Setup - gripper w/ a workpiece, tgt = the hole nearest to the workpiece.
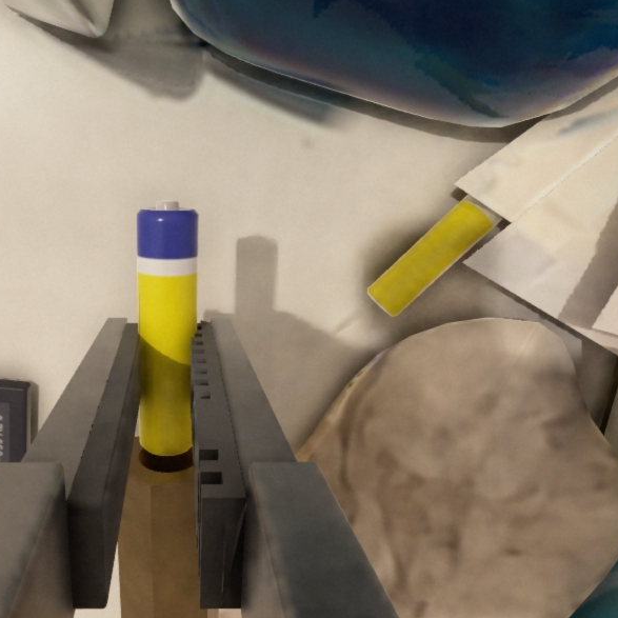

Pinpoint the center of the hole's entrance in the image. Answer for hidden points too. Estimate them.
(168, 455)

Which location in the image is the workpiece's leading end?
(167, 444)

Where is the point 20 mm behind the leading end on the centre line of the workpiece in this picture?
(167, 341)

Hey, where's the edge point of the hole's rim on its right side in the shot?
(198, 454)

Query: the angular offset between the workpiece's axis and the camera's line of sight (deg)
61.3

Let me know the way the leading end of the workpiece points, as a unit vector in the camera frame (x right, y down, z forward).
[-0.01, 0.97, 0.26]

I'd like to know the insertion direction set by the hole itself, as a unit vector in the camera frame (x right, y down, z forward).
[0.00, 0.96, 0.28]

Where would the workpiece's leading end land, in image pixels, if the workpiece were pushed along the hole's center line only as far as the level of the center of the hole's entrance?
(167, 450)

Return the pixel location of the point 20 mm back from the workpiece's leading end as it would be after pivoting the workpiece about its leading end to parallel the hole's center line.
(165, 342)

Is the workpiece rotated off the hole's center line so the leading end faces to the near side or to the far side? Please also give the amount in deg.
1.0° to the near side

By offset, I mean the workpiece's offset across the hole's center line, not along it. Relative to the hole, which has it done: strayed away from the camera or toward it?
away
